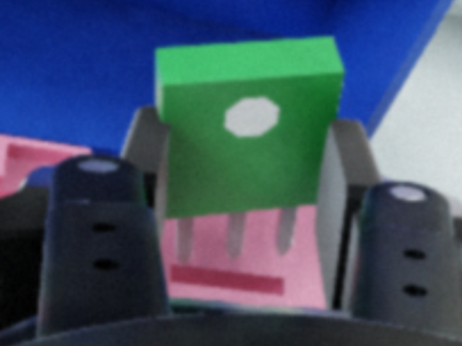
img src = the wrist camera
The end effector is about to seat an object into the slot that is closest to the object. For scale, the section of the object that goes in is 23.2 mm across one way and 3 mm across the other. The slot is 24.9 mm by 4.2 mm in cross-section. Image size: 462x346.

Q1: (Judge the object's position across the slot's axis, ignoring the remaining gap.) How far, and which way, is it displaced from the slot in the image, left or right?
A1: 2 mm left

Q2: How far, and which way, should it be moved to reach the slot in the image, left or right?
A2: 2 mm right

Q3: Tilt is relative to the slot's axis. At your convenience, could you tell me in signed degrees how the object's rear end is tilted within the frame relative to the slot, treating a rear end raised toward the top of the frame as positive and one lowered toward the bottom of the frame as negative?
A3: +13°

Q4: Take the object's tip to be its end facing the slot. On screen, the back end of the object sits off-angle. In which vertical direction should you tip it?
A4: Down

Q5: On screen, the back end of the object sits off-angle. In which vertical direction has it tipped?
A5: Up

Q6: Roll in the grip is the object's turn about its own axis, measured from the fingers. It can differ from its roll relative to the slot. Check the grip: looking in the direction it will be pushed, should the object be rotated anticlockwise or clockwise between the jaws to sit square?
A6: It should be rotated clockwise between the jaws.

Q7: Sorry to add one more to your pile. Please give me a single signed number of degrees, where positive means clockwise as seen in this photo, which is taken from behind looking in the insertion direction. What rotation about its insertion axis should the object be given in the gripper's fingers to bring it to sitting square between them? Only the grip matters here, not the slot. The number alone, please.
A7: 13

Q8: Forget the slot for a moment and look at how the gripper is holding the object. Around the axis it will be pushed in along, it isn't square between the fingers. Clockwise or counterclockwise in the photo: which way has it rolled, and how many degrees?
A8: counterclockwise, 13 degrees

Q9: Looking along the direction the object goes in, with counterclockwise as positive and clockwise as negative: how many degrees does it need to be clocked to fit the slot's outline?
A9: -9°

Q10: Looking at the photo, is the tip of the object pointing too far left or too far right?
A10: It's pointing too far right.

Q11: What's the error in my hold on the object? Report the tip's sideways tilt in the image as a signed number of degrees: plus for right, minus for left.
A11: 13°

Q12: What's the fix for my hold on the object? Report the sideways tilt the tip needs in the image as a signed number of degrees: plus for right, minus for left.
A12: -13°
